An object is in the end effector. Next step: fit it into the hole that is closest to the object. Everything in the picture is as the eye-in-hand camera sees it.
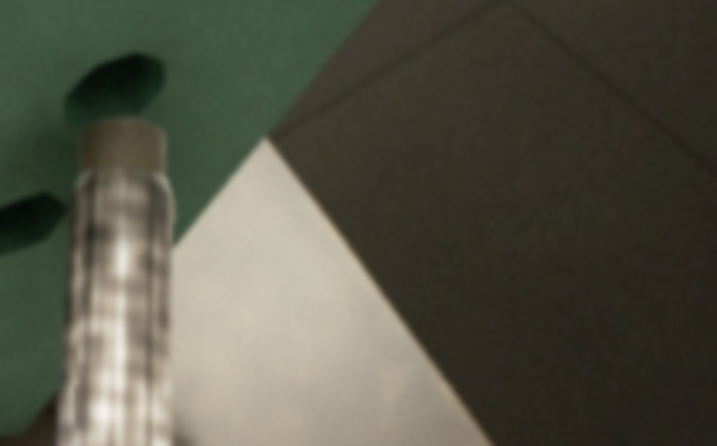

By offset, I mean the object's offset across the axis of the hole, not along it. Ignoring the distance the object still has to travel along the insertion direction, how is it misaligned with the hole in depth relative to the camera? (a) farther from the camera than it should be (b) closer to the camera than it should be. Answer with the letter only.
a
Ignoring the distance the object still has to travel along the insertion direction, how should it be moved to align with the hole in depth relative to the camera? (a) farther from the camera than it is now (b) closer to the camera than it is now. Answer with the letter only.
b
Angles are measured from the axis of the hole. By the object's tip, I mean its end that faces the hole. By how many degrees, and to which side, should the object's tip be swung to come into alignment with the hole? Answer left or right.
28 degrees, left
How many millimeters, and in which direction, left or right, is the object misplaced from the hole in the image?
1 mm, left
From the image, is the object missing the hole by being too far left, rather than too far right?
Yes
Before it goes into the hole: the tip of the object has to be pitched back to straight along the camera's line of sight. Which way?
Away from the lens
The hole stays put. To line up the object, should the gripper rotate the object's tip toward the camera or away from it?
Rotate the tip 7° away from the camera.
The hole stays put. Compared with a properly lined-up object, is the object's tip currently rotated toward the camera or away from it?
The tip is rotated 7° toward the camera.
